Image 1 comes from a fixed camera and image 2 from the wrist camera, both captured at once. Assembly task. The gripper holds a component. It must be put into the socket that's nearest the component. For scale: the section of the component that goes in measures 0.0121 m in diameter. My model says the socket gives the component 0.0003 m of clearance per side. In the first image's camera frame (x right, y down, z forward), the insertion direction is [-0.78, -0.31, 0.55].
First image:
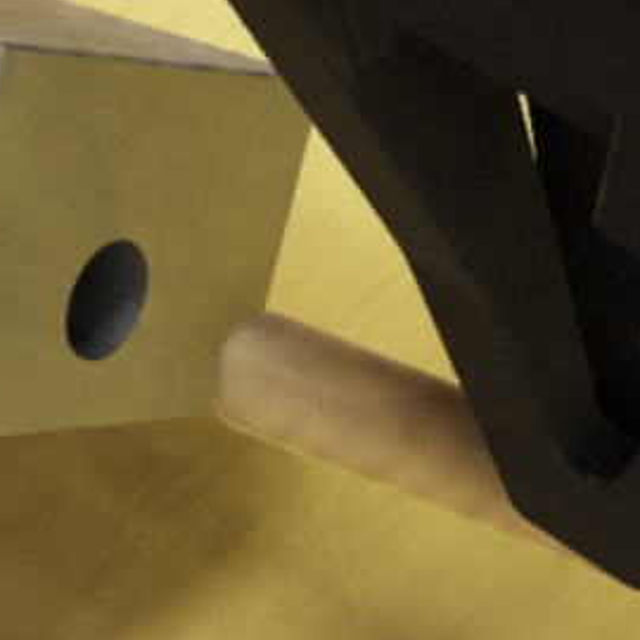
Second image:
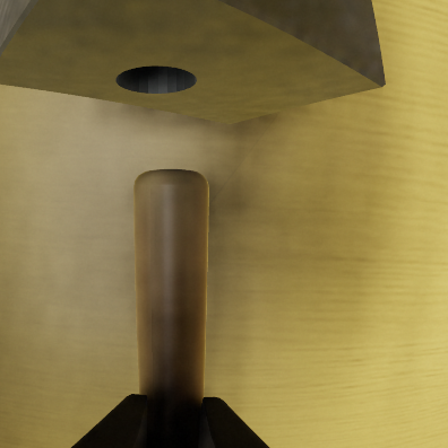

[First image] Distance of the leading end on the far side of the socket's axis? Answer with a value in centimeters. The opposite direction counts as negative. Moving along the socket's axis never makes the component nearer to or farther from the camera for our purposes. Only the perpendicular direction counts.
0.48
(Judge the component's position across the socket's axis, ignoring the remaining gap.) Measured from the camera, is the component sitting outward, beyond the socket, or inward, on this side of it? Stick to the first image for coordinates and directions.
Outward
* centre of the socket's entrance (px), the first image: (107, 300)
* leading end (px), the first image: (239, 363)
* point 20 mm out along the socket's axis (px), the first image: (268, 364)
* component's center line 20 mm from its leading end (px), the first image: (408, 431)
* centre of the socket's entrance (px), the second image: (156, 81)
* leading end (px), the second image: (171, 172)
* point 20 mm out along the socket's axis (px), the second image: (156, 207)
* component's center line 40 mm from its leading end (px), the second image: (171, 406)
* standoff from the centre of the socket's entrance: 1.41 cm
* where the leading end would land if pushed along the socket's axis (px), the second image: (171, 89)
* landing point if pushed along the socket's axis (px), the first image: (129, 319)
